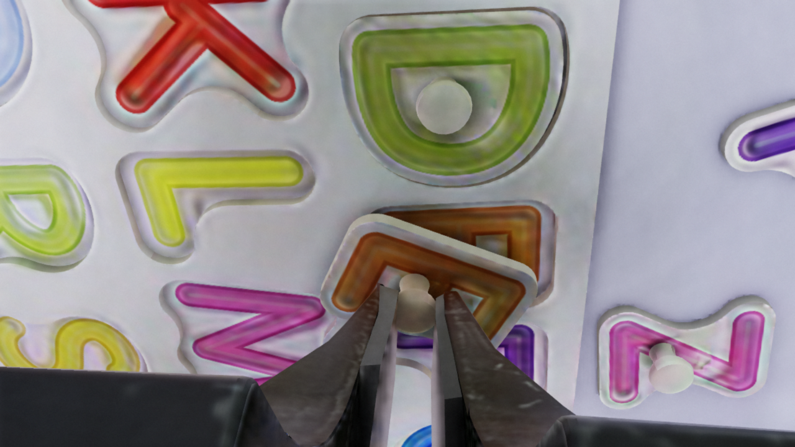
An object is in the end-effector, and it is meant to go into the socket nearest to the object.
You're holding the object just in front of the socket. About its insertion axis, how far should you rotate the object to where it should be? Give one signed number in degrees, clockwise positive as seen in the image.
-28°
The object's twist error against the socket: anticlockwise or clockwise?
The twist error is clockwise.
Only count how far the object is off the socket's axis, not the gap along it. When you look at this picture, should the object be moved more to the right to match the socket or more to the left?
right
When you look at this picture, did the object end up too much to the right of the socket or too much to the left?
left
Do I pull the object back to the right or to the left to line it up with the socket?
right
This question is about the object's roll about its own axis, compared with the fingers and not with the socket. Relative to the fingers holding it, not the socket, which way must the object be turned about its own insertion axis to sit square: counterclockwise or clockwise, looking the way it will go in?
Counterclockwise
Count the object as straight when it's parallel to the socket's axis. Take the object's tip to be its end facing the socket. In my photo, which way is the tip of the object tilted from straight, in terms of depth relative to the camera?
Toward the camera
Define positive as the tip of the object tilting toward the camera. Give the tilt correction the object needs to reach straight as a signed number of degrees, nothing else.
-6
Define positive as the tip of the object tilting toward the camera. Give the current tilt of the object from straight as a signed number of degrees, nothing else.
6
